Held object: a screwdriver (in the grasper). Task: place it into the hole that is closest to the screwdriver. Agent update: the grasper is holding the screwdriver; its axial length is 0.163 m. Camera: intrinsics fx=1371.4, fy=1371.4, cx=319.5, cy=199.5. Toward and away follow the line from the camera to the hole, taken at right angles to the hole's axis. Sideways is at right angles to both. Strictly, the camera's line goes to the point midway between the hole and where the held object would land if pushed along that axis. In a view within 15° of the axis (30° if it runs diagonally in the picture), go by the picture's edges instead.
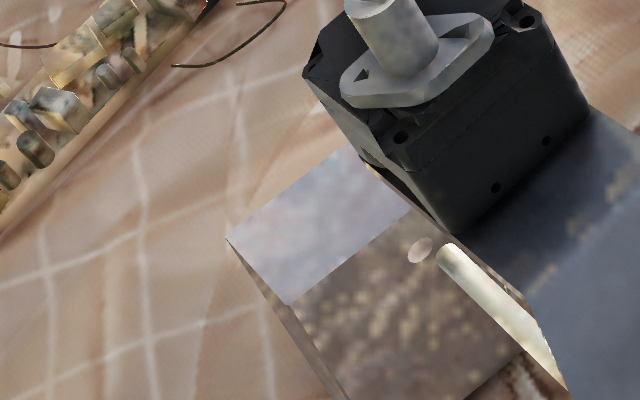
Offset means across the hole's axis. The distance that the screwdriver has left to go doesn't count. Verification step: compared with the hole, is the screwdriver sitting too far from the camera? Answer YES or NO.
YES
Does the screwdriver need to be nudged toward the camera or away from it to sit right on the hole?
Toward it
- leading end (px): (445, 254)
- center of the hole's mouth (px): (420, 250)
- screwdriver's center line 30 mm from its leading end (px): (524, 323)
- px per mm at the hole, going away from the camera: 2.7
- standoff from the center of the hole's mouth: 3.2 mm
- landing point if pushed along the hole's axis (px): (437, 247)
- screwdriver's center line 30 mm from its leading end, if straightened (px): (524, 327)
